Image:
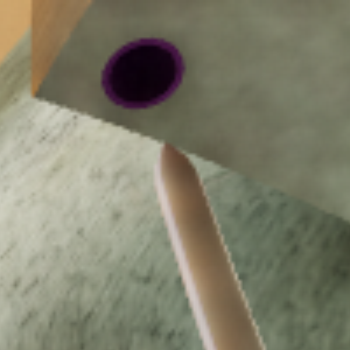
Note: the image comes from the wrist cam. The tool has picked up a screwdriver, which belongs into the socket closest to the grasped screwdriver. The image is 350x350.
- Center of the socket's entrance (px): [143, 74]
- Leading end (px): [166, 146]
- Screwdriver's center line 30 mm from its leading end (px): [216, 300]
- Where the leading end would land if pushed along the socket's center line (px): [153, 104]
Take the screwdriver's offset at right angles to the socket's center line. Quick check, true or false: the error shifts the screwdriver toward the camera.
False
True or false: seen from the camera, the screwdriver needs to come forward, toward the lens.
True
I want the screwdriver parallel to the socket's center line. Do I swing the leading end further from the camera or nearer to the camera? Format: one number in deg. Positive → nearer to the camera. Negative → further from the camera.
-1
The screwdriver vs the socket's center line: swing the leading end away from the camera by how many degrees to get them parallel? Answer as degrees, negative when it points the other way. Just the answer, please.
1
